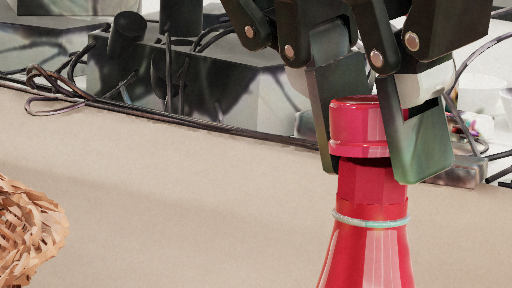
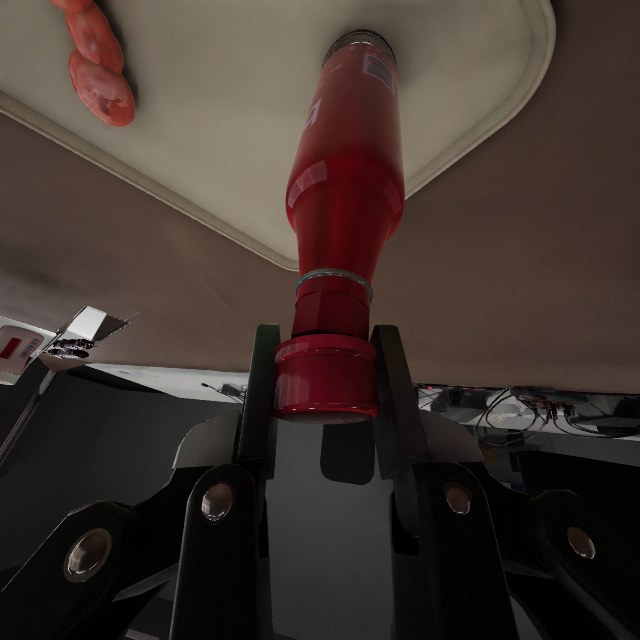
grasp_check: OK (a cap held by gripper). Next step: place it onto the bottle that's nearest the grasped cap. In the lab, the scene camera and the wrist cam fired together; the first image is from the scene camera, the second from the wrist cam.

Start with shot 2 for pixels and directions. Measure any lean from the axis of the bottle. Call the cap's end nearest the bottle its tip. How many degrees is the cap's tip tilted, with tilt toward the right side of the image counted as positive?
-7°

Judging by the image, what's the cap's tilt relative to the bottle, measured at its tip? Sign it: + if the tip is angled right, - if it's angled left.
-7°

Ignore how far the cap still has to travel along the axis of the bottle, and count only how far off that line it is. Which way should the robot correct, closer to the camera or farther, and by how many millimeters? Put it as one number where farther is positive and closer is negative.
+1.5 mm

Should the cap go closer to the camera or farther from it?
Farther

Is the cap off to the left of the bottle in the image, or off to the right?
It's off to the left.

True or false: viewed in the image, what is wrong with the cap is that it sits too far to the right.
False

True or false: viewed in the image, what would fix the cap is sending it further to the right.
True
